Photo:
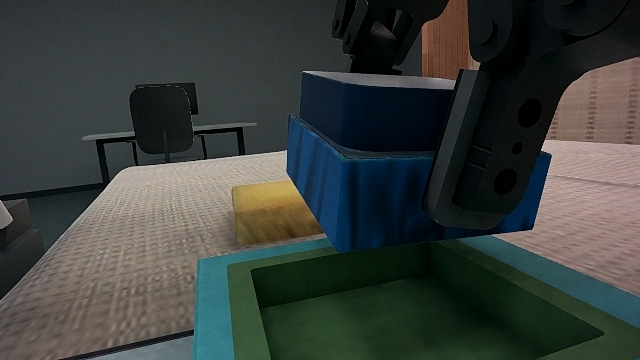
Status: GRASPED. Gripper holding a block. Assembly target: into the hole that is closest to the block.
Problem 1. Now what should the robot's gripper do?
Tilt the block's tail end 9 deg left and 6 deg away from the camera, pivoting on its leading end. Shift the block 2 mm left and 38 mm toward the camera. Then guide it straight in.
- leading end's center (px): [392, 198]
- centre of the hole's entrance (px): [388, 297]
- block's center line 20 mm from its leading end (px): [399, 143]
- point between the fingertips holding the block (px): [393, 177]
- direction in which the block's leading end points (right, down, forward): [-0.06, 0.95, 0.31]
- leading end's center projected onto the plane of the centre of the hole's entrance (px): [393, 246]
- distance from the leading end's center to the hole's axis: 38 mm
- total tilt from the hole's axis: 11 deg
